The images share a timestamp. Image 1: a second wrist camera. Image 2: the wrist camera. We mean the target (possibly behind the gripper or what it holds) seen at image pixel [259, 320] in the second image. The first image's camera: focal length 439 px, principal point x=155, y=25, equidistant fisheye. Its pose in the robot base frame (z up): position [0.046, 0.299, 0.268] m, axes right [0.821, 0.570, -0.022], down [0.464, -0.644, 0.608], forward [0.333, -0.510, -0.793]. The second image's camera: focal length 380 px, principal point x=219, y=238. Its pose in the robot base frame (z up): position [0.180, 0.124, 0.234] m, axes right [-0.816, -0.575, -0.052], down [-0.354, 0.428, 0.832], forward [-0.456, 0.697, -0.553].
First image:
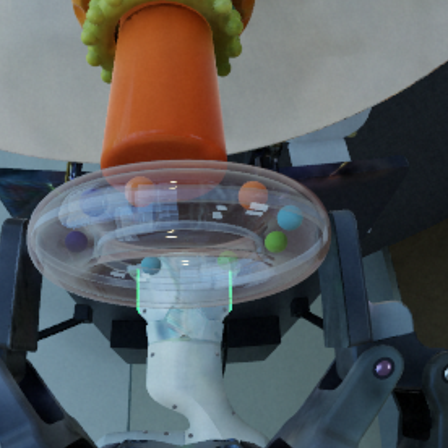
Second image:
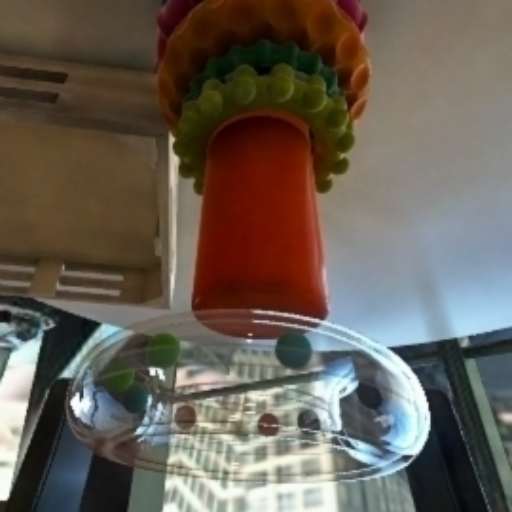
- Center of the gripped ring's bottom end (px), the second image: x=242, y=370
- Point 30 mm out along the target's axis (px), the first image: x=162, y=265
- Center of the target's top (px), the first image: x=163, y=176
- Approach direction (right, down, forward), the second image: [0.05, -0.83, 0.55]
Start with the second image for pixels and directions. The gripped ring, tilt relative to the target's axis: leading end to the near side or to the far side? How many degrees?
Far side, 5 degrees
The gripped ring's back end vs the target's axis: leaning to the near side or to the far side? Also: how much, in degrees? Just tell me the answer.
Near side, 5 degrees
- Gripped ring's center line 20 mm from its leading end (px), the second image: x=240, y=456
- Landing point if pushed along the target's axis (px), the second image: x=243, y=319
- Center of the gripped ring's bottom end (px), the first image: x=178, y=217
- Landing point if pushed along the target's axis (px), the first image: x=178, y=176
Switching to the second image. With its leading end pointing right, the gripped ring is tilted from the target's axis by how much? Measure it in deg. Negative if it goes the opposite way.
0
